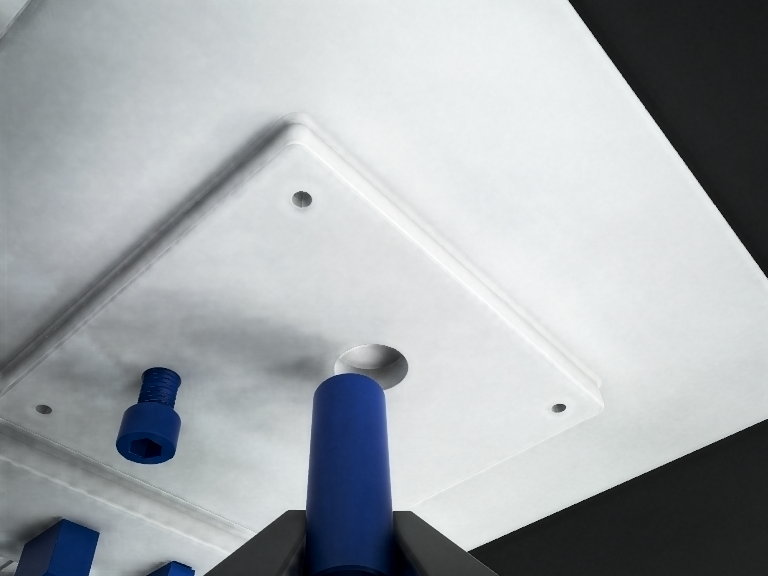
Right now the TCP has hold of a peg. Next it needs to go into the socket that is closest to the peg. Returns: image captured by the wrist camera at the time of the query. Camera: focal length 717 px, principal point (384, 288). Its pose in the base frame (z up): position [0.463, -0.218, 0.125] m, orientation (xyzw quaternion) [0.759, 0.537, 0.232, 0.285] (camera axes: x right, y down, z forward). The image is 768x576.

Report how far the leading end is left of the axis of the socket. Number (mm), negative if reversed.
5.2
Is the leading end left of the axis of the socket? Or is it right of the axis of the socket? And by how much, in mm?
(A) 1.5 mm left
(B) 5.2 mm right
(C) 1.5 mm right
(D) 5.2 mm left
D
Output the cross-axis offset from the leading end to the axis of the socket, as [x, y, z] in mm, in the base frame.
[4.4, 4.0, 0.0]
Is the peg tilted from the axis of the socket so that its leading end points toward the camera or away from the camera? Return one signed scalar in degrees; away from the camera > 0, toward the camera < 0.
11
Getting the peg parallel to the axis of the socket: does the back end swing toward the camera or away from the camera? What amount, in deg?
11 deg away
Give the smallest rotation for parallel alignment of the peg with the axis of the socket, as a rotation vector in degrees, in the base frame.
[3, 10, 0]
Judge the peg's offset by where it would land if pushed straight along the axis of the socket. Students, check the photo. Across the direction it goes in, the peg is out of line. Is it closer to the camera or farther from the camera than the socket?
Closer
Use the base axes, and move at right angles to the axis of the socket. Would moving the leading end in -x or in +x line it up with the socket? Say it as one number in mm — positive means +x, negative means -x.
4.4
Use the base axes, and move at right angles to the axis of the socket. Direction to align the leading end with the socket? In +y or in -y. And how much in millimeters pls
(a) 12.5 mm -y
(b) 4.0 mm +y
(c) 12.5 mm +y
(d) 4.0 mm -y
b
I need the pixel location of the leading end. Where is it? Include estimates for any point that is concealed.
(349, 400)
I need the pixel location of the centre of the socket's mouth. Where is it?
(371, 369)
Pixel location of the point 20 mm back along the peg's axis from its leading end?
(349, 467)
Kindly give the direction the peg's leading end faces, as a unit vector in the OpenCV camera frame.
[-0.04, -0.53, 0.84]
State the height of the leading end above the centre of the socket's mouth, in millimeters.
11.2
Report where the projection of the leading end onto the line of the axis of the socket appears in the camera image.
(373, 407)
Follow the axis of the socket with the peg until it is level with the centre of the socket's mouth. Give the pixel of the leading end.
(348, 362)
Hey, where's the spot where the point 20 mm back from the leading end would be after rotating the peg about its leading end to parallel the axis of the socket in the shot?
(350, 478)
